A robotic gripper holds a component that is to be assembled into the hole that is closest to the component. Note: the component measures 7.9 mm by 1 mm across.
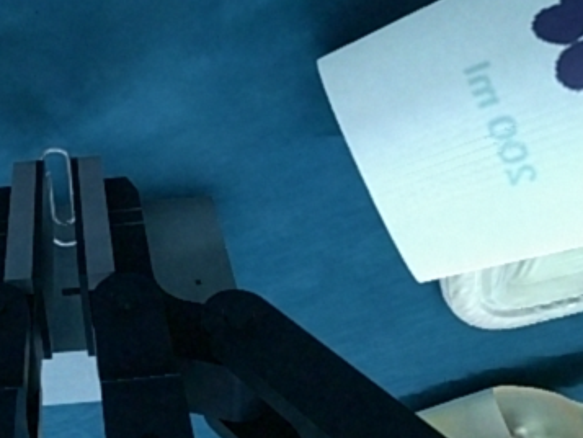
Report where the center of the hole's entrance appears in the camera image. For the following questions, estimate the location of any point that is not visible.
(78, 291)
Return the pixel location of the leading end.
(67, 245)
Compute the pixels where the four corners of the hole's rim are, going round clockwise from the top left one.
(61, 288), (95, 286), (96, 293), (61, 295)
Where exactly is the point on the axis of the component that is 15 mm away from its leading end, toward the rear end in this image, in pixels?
(61, 195)
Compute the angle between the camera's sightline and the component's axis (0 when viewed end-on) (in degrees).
47
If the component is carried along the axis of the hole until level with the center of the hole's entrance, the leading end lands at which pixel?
(65, 291)
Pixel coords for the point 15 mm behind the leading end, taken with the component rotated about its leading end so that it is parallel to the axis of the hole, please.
(69, 207)
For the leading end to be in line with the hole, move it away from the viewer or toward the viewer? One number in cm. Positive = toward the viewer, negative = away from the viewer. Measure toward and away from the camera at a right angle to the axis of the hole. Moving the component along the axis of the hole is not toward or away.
-0.05
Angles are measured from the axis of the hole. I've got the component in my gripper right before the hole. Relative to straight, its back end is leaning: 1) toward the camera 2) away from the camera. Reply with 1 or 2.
2
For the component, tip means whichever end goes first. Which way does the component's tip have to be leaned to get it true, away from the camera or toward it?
Away
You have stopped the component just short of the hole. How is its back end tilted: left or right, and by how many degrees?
Left, 8°
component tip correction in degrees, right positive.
-8
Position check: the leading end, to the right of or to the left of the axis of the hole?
Left
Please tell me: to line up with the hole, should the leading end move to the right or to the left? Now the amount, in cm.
0.34 cm right
